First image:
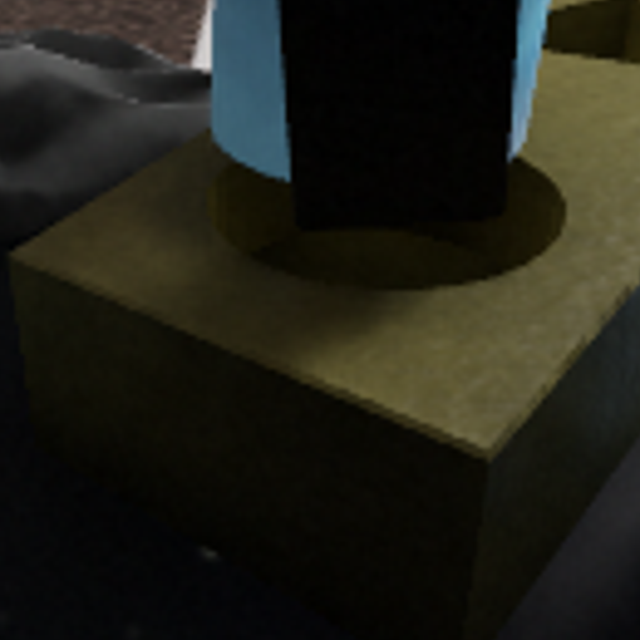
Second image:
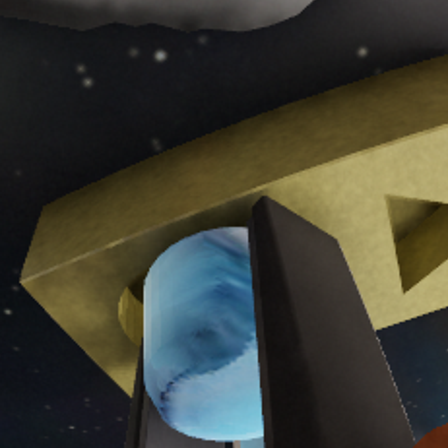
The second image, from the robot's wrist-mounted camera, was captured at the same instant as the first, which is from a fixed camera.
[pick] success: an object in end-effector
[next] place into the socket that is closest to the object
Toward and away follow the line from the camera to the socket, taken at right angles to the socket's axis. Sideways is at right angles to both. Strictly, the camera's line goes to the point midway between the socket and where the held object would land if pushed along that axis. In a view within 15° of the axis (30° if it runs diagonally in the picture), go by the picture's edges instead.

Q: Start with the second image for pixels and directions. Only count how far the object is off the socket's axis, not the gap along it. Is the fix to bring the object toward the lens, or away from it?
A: Away from the lens, 12 mm.

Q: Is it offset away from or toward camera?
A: Toward

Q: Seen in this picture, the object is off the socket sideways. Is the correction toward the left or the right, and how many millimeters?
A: Toward the left, 8 mm

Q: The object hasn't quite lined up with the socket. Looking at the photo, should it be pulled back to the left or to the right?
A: It should be pulled back to the left.

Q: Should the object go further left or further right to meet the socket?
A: left
